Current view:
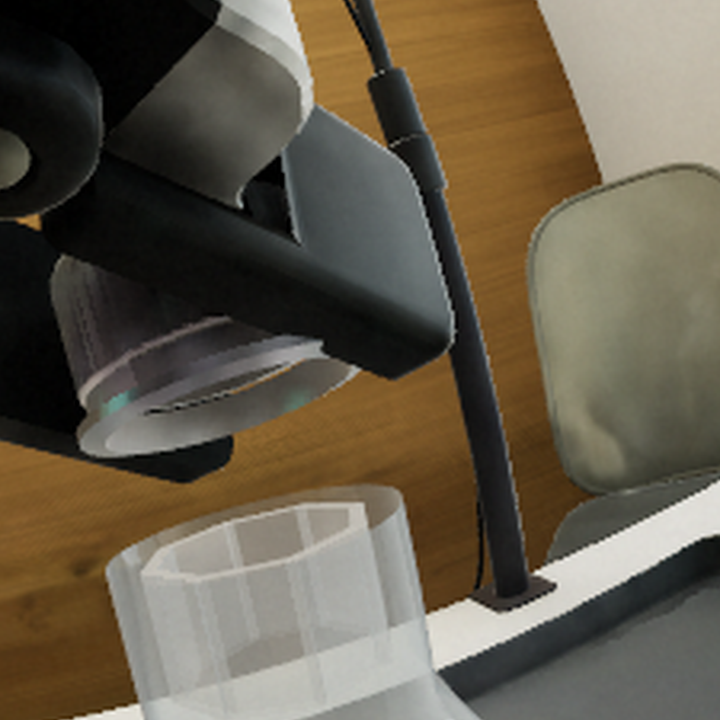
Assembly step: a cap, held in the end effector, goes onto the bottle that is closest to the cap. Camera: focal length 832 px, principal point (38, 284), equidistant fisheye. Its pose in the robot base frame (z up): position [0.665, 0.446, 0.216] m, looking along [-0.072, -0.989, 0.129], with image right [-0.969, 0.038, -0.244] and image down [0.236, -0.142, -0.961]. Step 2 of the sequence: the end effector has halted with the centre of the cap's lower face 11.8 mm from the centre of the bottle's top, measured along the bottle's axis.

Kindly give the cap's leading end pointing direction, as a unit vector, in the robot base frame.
[0.01, 0.28, -0.96]
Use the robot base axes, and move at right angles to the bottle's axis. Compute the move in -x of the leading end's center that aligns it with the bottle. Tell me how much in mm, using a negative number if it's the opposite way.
-0.5
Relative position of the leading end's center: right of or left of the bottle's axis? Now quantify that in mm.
Right, 0.5 mm
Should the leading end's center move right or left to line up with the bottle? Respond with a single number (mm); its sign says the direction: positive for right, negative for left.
-0.5
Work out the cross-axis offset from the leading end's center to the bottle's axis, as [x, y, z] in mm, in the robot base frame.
[0.5, -0.1, 0.0]
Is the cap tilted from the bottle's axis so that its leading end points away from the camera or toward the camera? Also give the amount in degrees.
Toward, 16°
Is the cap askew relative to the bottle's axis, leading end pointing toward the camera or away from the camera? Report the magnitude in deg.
Toward, 16°
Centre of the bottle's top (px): (255, 538)
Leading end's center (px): (230, 410)
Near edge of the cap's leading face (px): (218, 373)
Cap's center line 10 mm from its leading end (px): (197, 309)
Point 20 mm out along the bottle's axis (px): (202, 323)
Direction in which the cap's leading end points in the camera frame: [0.23, 0.88, -0.40]
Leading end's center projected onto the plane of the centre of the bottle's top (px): (261, 536)
